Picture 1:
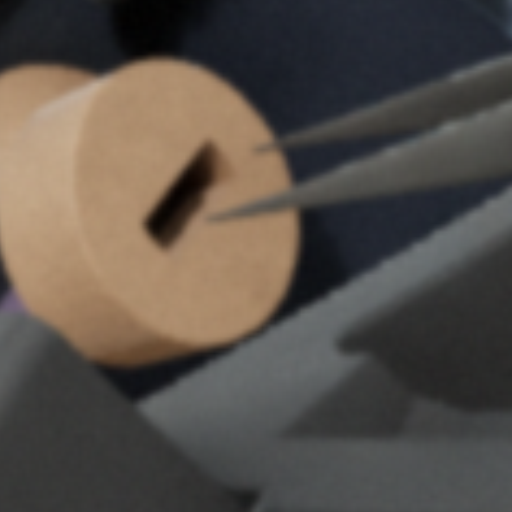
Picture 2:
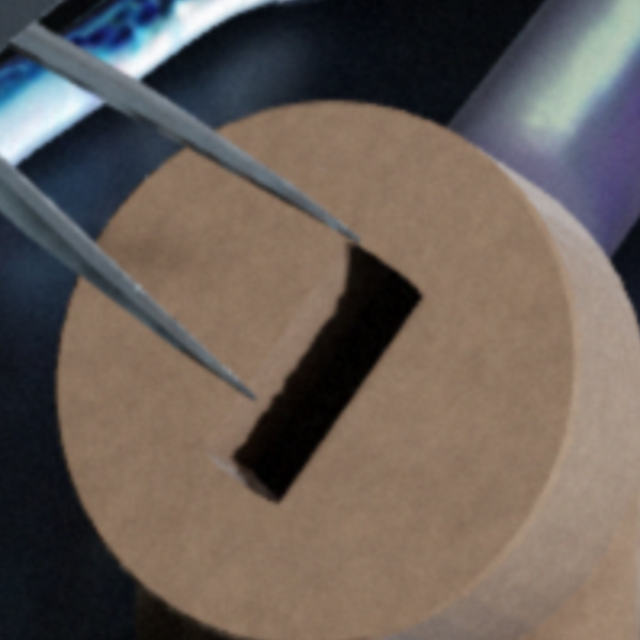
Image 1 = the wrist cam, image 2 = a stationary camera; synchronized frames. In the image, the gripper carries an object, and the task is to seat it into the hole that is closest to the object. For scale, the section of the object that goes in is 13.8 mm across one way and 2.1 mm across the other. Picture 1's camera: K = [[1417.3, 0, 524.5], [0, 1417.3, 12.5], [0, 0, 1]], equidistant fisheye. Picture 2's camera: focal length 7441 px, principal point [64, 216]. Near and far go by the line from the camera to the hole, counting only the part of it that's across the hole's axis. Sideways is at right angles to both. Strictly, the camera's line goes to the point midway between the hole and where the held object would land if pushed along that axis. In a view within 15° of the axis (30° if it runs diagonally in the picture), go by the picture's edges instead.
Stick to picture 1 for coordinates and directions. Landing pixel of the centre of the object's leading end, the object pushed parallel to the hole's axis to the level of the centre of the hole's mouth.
[172, 206]
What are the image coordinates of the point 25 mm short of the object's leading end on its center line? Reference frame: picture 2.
[187, 232]
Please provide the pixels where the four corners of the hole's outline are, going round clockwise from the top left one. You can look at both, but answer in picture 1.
[209, 137], [240, 176], [175, 265], [140, 224]
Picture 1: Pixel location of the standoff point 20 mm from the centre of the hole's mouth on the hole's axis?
[292, 163]
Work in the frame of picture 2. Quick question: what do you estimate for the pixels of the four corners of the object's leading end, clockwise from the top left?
[355, 235], [363, 240], [257, 402], [249, 397]
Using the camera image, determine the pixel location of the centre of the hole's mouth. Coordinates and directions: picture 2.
[312, 372]
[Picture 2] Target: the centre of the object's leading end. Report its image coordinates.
[306, 319]
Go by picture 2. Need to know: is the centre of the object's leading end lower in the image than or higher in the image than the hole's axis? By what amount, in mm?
3 mm higher
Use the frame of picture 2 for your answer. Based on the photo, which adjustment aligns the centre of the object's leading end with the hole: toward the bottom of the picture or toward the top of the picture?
down
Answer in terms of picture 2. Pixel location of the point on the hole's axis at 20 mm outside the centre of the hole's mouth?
[225, 326]
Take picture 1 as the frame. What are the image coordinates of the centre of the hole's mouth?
[192, 199]
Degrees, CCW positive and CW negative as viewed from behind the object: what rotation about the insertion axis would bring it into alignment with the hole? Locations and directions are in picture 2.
-3°
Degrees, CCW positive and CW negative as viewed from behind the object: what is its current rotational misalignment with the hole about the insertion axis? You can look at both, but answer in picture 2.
3°
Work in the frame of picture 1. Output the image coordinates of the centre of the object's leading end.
[230, 185]
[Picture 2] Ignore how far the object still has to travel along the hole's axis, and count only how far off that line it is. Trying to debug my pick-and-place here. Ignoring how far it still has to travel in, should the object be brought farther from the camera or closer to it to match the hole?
Farther
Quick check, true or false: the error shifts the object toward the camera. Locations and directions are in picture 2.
True
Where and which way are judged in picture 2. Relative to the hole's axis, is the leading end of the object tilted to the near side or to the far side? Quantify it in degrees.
3 degrees to the near side
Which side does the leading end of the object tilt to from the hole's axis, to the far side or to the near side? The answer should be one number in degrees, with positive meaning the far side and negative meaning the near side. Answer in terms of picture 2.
-3
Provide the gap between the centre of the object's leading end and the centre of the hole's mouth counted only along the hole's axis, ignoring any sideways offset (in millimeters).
12
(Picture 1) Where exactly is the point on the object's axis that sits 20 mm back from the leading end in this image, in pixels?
[341, 157]
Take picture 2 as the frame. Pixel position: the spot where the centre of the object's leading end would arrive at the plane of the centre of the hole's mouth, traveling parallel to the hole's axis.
[357, 346]
